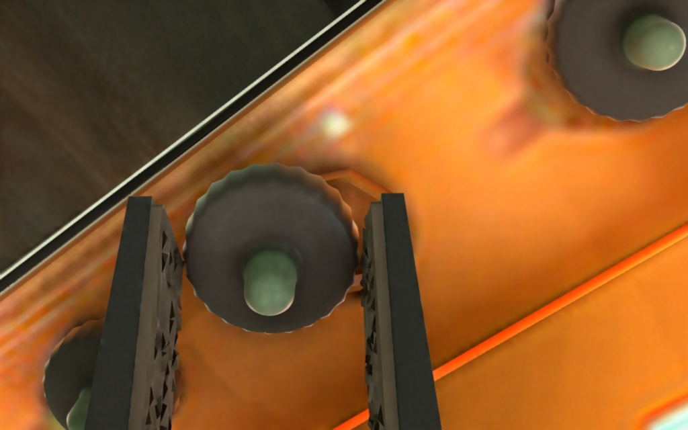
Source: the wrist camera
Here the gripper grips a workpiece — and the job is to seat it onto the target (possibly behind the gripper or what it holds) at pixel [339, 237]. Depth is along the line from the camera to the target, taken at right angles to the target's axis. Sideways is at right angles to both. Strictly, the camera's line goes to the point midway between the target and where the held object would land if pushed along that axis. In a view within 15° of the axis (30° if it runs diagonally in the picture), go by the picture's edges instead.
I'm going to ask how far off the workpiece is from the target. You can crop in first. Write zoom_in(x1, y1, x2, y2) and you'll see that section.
zoom_in(180, 70, 520, 410)
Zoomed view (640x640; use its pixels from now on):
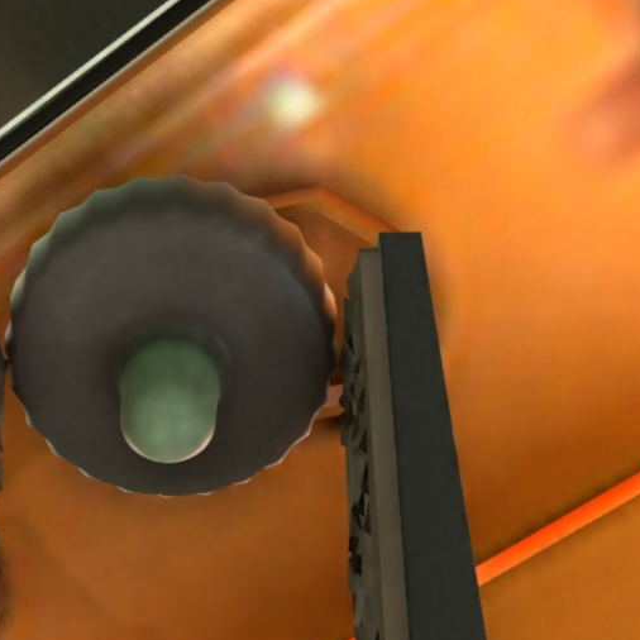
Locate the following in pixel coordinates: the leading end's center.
(174, 322)
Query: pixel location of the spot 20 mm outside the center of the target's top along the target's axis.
(281, 380)
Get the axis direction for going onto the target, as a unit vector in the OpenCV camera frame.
[0.10, -0.33, 0.94]
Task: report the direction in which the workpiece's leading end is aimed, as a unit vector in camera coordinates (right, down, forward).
[-0.06, -0.41, 0.91]
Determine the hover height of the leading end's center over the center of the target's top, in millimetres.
19.0
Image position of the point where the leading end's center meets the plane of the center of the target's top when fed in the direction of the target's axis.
(204, 267)
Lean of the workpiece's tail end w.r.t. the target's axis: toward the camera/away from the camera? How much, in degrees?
1° away
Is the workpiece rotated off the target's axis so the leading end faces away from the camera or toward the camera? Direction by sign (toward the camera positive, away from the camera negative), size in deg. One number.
1
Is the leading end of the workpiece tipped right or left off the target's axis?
Left
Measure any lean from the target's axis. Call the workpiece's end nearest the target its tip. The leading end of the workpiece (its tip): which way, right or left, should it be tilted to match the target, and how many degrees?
Right, 10°
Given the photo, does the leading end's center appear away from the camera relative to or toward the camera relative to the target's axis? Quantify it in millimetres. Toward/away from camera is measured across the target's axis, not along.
1.2 mm toward
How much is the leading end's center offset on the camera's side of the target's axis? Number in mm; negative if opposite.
1.2
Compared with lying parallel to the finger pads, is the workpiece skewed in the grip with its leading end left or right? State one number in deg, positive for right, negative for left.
0
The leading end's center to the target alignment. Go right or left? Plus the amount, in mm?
13.4 mm right
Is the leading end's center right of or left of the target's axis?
Left
